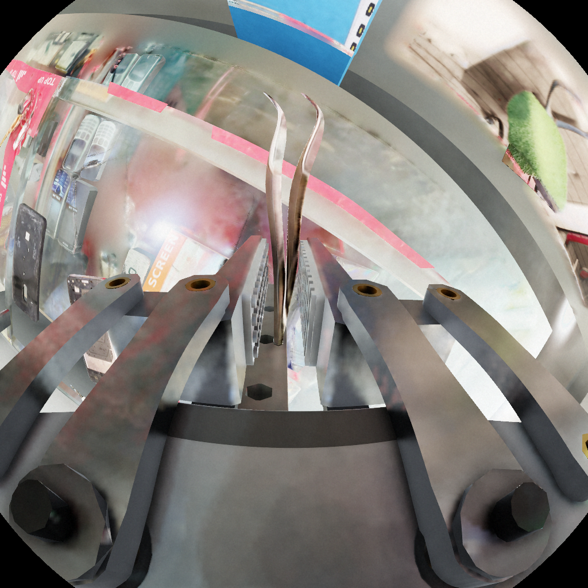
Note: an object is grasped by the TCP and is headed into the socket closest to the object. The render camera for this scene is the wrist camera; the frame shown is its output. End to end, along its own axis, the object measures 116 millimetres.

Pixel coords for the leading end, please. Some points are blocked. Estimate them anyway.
(278, 342)
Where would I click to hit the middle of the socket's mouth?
(265, 339)
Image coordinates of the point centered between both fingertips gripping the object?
(283, 264)
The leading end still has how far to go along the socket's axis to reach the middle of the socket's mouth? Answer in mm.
1 mm
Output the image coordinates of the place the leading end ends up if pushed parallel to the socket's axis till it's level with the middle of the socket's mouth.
(277, 344)
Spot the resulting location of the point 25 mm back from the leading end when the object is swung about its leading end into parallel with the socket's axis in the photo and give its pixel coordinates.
(279, 297)
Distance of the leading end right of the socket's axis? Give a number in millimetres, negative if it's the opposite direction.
7
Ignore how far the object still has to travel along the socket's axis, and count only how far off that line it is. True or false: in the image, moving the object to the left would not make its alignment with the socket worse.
True
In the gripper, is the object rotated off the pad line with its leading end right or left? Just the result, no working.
Left
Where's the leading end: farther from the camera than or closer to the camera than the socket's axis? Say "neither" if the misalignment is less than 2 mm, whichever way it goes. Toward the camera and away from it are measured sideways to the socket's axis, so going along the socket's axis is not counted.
Closer
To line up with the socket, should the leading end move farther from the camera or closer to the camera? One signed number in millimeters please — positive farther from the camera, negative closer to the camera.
6
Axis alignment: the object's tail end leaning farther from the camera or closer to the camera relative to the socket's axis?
Closer
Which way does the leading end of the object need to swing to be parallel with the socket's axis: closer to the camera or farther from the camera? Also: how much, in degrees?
10° closer
